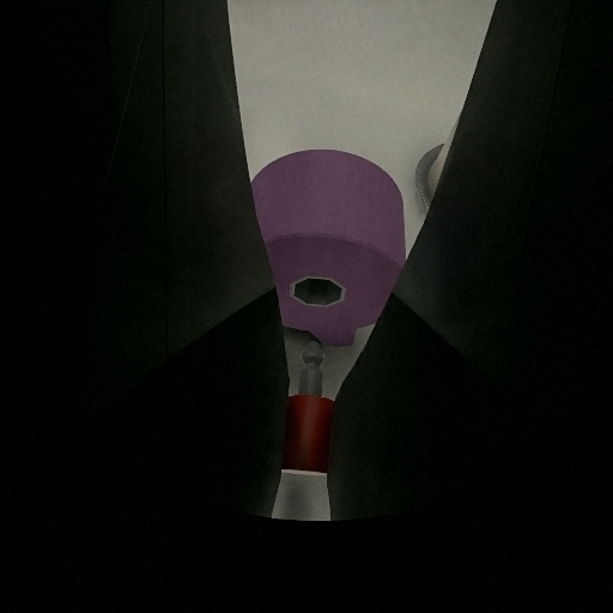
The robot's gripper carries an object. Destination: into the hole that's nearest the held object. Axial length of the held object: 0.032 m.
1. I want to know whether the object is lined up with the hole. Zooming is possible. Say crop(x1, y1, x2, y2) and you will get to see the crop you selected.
crop(160, 220, 450, 510)
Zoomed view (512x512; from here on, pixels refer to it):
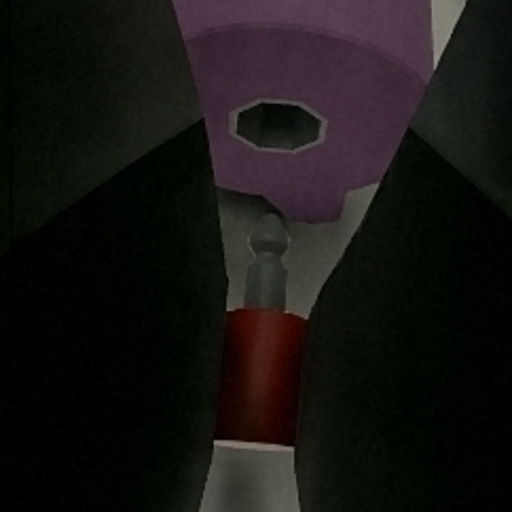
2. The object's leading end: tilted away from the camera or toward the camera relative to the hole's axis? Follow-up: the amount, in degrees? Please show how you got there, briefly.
Leading end at (271, 215)
30 mm back along its center line: (253, 433)
If it were straight, that would be at (254, 431)
The difference has a component of 3.8 px away from the camera
At about 1.41 px/mm, that's 3.8 / 1.41 = 2.7 mm
Its tail end leans asin(2.7 / 30) = 5° that way, so its leading end points toward the camera
Answer: 5° toward
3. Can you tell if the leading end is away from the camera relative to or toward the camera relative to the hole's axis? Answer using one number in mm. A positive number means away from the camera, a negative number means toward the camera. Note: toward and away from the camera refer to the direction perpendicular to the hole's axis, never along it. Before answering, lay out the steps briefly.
Leading end at (271, 215), hole at (277, 127)
Gap along the axis ≈ 12.5 mm
Pushed straight in, it lands at (276, 142)
Its miss has a component of 14.8 px away from the camera
Scale that way ≈ 3.47 px/mm
Offset = 14.8 / 3.47 = 4.3 mm
Answer: +4.3
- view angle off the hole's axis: 58°
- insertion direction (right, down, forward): [0.08, -0.86, 0.50]
